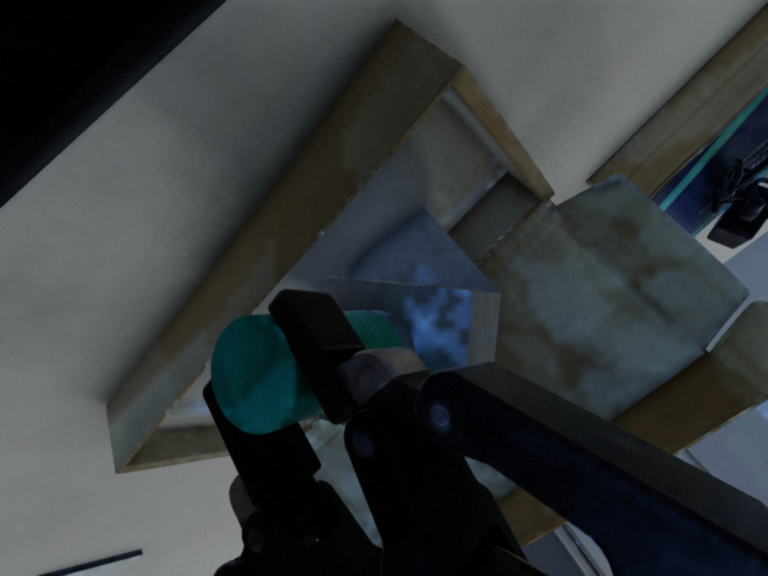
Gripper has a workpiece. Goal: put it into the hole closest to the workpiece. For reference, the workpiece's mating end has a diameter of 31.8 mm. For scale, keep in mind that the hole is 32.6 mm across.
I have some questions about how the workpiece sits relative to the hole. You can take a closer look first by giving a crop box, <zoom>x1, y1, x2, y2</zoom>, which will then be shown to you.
<zoom>160, 220, 440, 500</zoom>
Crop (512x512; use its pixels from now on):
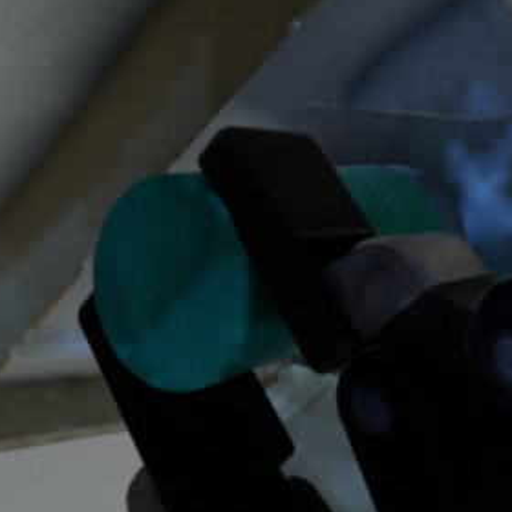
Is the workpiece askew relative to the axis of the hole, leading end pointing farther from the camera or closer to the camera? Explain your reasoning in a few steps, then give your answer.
Leading end at (377, 239)
50 mm back along its center line: (212, 274)
If it were straight, that would be at (227, 270)
The difference has a component of 15.7 px farther from the camera
At about 5.26 px/mm, that's 15.7 / 5.26 = 3.0 mm
Its tail end leans asin(3.0 / 50) = 3° that way, so its leading end points closer to the camera
Answer: closer
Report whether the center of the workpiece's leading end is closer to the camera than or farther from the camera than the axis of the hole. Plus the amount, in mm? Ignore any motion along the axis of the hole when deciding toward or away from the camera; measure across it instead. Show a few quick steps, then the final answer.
Leading end at (377, 239), hole at (396, 238)
Gap along the axis ≈ 8.1 mm
Pushed straight in, it lands at (394, 235)
Its miss has a component of 1.5 px farther from the camera
Scale that way ≈ 4.07 px/mm
Offset = 1.5 / 4.07 = 0.4 mm
Answer: 0.4 mm farther
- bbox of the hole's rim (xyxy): [333, 165, 466, 312]
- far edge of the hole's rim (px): (334, 251)
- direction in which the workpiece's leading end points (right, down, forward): [0.47, 0.02, 0.88]
